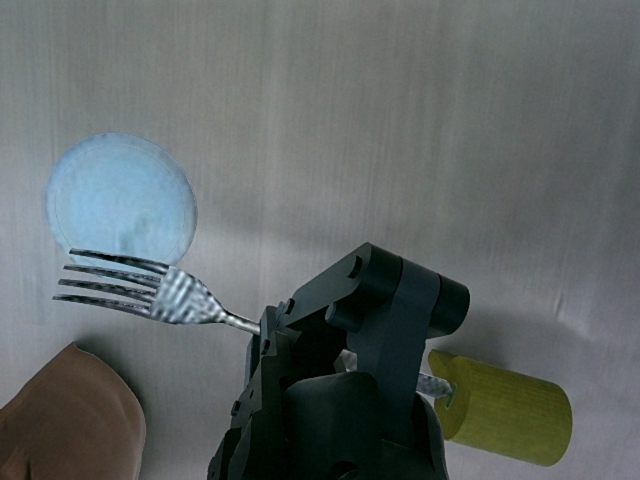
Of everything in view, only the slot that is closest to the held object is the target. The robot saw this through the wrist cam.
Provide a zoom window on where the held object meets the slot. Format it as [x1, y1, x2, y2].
[390, 340, 490, 440]
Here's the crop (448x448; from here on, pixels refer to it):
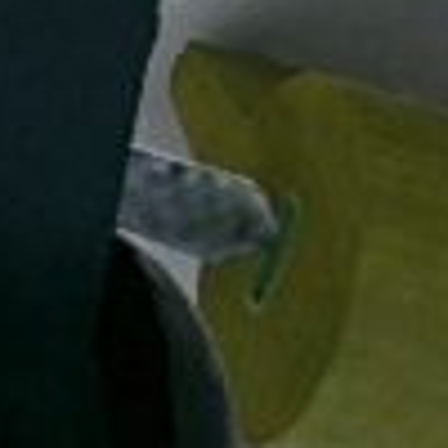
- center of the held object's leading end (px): (270, 236)
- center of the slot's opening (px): (274, 254)
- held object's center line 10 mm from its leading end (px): (192, 210)
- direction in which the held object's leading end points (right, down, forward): [0.88, 0.37, 0.29]
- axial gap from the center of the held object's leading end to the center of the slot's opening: 2 mm
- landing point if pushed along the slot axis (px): (290, 242)
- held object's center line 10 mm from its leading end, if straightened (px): (181, 211)
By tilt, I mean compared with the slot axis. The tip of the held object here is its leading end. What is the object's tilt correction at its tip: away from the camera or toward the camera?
The tip needs 13.4° toward the camera.
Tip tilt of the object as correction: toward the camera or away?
As correction, the tip should be tilted 13.4° toward the camera.
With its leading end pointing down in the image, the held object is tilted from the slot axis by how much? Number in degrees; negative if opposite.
2.4
